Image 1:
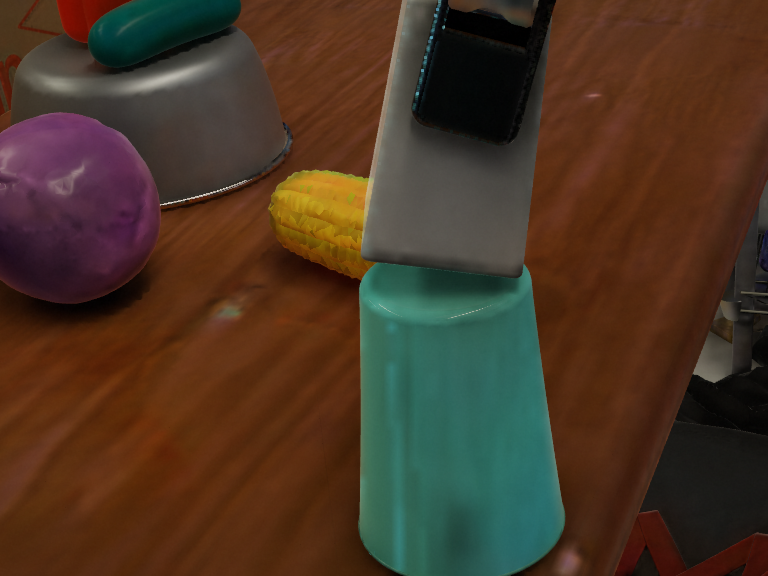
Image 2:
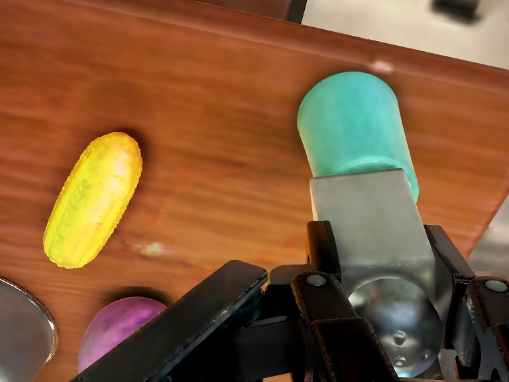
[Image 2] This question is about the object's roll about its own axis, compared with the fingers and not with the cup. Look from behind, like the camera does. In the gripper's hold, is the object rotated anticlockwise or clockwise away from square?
It's rotated anticlockwise by 8 degrees.
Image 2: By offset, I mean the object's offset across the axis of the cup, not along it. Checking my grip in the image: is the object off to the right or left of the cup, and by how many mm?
Left, 5.6 mm
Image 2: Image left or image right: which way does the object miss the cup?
Image left
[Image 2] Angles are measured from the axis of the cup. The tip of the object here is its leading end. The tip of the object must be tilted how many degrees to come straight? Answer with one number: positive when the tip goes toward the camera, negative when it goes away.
+12°
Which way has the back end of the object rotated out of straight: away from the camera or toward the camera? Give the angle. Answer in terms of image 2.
Toward the camera, 12°
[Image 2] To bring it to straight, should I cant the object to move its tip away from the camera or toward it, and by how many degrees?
Tip toward the camera, 12°
